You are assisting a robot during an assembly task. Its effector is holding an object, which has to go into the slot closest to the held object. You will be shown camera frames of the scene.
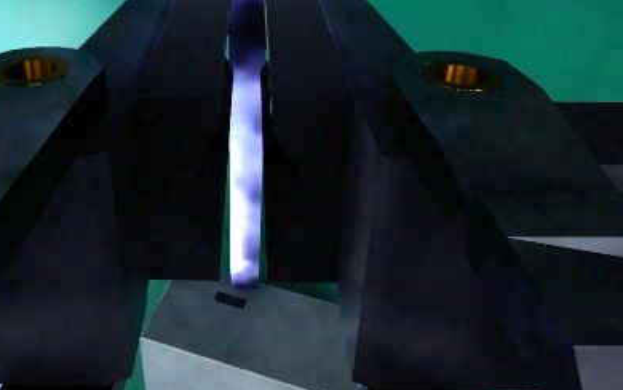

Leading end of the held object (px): (244, 285)
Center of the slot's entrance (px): (230, 300)
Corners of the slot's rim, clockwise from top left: (217, 291), (246, 299), (243, 309), (213, 300)
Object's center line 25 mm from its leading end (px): (245, 213)
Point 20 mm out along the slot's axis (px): (232, 243)
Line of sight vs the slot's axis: 37°
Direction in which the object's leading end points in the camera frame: [0.00, 0.80, 0.59]
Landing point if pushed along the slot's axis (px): (244, 287)
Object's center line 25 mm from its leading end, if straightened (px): (248, 213)
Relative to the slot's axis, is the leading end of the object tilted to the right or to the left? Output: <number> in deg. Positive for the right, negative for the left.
1
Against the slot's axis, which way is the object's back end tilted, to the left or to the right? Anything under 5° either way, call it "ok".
ok
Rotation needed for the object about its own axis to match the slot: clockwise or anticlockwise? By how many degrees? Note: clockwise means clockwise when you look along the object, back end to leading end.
16° clockwise
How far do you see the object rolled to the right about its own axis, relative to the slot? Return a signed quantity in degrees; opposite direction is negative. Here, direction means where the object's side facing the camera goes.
16
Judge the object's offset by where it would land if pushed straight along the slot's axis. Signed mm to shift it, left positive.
3.4 mm
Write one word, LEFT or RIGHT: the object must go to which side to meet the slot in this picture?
LEFT
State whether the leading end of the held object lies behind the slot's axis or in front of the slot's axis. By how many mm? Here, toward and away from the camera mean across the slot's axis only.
3.8 mm behind
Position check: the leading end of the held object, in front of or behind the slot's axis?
Behind
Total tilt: 1°
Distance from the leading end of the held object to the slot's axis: 5.1 mm
